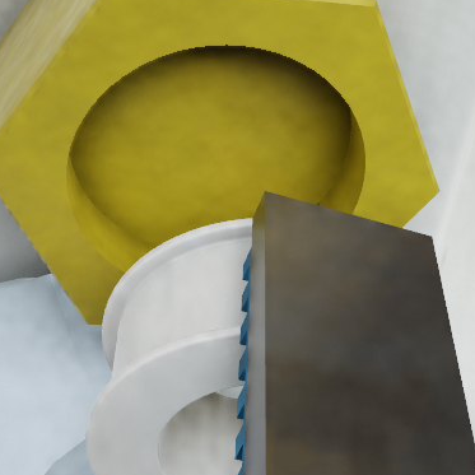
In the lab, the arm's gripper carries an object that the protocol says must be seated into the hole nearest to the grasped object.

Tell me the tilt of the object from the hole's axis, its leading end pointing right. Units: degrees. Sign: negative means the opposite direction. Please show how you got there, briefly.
Leading end at x=267, y=338
10 mm back along its center line: x=268, y=411
If it were straight, that would be at x=280, y=405
The difference has a component of 12.8 px left
At about 9.62 px/mm, that's 12.8 / 9.62 = 1.3 mm
Its rear end leans asin(1.3 / 10) = 7° that way, so its leading end points right
Answer: 7
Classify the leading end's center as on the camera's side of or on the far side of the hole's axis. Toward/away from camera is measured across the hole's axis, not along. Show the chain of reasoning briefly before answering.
Leading end at x=267, y=338, hole at x=218, y=180
Gap along the axis ≈ 22.8 mm
Pushed straight in, it lands at x=244, y=217
Its miss has a component of 40.7 px away from the camera
Scale that way ≈ 6.33 px/mm
Offset = 40.7 / 6.33 = 6.4 mm
Answer: far side
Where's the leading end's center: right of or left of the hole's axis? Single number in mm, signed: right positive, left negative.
2.4
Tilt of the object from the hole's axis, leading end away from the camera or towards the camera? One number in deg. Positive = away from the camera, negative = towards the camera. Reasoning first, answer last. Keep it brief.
Leading end at x=267, y=338
10 mm back along its center line: x=268, y=411
If it were straight, that would be at x=280, y=405
The difference has a component of 4.1 px away from the camera
At about 6.52 px/mm, that's 4.1 / 6.52 = 0.6 mm
Its rear end leans asin(0.6 / 10) = 3° that way, so its leading end points towards the camera
Answer: -3
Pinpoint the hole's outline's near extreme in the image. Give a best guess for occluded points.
x=193, y=47
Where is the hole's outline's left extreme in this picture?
x=70, y=206
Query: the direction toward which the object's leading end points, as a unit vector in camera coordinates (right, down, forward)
[0.00, -0.66, 0.75]
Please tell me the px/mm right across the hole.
8.0
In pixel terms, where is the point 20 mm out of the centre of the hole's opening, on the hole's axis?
x=235, y=283
